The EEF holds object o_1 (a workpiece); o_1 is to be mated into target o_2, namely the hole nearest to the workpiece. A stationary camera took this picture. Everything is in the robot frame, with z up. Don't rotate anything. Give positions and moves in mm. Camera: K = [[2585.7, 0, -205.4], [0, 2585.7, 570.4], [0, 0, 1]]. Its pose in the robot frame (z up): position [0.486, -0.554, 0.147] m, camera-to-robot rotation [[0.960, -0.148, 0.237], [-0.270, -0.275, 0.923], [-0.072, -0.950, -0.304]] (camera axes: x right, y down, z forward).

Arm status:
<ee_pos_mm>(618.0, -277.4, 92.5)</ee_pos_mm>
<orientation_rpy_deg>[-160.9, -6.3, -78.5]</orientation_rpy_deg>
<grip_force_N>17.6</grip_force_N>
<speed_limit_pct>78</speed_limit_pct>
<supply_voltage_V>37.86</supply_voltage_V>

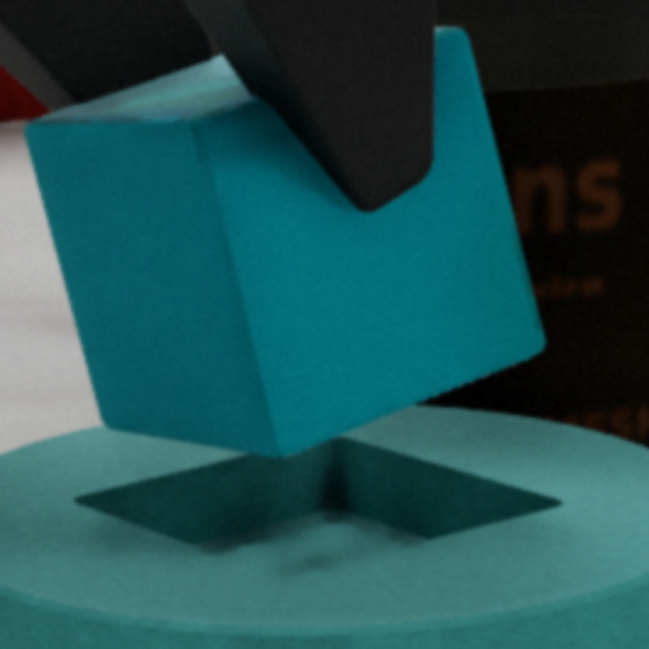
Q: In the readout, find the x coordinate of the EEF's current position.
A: 618.0
